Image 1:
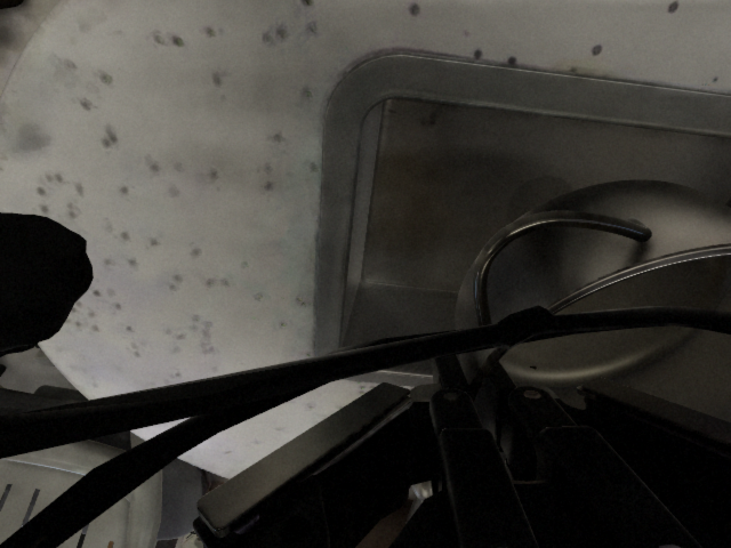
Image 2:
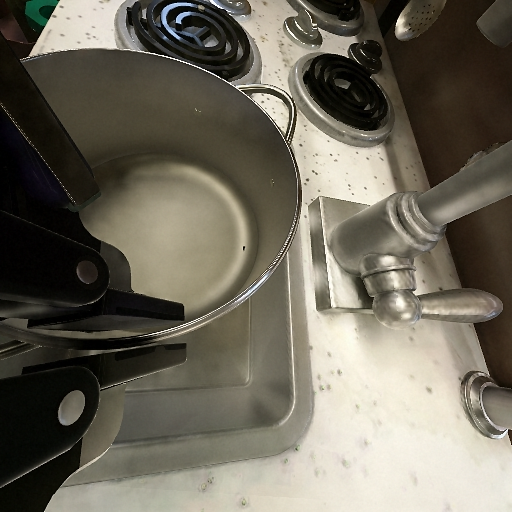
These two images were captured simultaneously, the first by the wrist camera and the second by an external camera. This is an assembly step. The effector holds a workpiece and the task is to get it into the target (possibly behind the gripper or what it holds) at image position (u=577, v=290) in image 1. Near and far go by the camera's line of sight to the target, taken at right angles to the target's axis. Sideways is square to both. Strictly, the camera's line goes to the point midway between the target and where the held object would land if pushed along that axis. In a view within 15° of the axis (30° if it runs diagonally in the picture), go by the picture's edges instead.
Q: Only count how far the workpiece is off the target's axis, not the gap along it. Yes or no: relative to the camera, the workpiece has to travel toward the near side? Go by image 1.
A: No

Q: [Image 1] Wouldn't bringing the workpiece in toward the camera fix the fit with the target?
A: No

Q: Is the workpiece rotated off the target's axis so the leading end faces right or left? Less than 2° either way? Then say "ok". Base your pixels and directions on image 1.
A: Left

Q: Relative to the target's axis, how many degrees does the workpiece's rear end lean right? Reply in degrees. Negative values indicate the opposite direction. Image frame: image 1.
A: 4.1

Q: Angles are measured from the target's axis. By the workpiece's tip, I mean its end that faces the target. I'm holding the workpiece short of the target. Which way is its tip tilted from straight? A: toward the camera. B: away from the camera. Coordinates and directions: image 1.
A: B

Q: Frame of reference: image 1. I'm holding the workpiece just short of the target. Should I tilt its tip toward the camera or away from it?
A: Toward the camera.

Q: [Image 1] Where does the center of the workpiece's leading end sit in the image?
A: (581, 292)

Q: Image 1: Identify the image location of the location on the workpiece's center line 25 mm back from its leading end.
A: (607, 330)

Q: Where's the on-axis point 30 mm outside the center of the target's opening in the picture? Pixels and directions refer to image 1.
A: (600, 337)

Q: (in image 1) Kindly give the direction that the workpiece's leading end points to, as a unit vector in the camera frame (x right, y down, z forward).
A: [0.00, -0.59, 0.81]

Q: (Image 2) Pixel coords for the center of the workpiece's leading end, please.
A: (164, 234)

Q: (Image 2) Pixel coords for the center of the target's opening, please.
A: (178, 235)

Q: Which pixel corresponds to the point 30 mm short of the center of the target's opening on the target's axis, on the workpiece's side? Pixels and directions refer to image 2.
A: (176, 213)

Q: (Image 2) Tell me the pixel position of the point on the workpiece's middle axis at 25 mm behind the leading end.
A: (156, 212)

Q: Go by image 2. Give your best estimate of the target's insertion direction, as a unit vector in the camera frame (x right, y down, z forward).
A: [-0.28, 0.33, 0.90]

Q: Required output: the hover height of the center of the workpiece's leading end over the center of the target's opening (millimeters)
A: 10.0

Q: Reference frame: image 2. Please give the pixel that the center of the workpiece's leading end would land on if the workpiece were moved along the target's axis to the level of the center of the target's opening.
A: (165, 240)

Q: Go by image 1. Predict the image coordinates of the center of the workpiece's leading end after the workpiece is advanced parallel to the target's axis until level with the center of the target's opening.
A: (574, 278)

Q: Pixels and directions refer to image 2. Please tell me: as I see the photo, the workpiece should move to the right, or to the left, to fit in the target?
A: To the right

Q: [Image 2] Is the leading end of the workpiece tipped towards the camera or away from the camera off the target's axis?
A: Towards

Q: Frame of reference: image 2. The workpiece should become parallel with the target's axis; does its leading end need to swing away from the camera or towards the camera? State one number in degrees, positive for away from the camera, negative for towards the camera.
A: 2.8
